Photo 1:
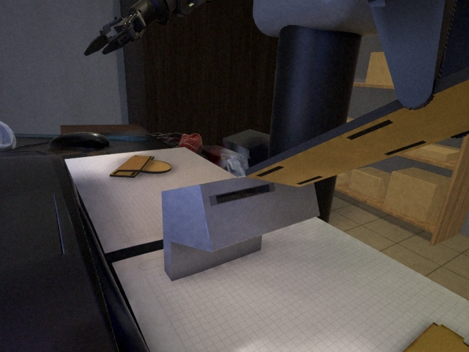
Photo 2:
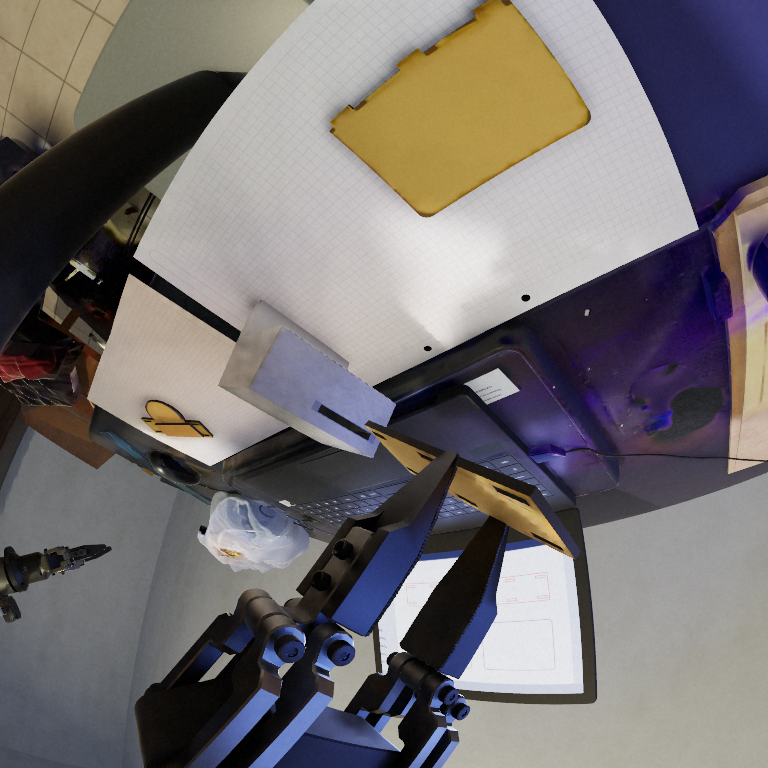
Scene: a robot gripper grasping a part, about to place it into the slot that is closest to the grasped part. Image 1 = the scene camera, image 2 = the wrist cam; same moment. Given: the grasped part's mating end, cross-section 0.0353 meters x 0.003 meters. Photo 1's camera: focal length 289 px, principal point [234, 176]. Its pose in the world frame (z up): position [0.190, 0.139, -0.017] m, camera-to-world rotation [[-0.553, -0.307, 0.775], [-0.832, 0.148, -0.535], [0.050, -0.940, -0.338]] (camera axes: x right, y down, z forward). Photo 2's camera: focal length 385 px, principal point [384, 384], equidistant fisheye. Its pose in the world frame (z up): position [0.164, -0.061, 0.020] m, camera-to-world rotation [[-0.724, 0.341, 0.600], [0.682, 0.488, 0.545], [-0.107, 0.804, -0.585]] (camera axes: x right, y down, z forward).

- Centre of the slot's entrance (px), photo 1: [244, 193]
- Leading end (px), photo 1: [273, 179]
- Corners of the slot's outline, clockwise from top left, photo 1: [215, 195], [268, 184], [270, 191], [217, 203]
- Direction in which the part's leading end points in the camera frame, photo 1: [-0.62, 0.28, 0.73]
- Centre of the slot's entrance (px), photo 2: [345, 423]
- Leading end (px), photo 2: [389, 447]
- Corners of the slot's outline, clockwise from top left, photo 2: [321, 404], [371, 433], [368, 440], [317, 411]
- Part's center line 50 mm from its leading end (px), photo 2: [449, 476]
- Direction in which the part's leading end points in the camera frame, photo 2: [-0.42, -0.07, 0.90]
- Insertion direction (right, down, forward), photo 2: [-0.62, -0.01, 0.79]
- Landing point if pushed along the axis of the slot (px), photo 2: [349, 437]
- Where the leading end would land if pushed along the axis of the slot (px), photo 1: [233, 185]

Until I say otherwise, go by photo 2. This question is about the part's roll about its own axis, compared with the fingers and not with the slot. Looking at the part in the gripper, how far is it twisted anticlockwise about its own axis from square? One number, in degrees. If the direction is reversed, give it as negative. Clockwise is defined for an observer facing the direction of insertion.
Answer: -1

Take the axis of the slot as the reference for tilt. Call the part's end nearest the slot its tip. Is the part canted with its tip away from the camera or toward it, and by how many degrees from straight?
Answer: Tip away from the camera, 12°

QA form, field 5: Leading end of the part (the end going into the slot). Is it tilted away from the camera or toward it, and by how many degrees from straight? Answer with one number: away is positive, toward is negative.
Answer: 12°

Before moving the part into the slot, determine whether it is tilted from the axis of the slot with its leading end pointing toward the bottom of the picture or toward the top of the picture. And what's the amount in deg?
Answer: Up, 6°

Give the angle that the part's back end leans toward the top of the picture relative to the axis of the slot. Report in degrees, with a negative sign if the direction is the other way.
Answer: -6

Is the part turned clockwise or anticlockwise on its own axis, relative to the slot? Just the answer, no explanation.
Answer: Clockwise

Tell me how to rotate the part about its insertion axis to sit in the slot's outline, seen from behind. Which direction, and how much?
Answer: Counterclockwise, 16 degrees

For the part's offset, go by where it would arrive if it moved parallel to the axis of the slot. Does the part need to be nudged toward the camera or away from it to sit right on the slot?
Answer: Toward it

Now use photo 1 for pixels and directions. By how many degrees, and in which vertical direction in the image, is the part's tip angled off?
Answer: 10° down

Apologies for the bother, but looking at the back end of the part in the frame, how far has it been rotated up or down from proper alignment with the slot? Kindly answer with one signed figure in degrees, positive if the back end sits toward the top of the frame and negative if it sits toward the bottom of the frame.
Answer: +10°
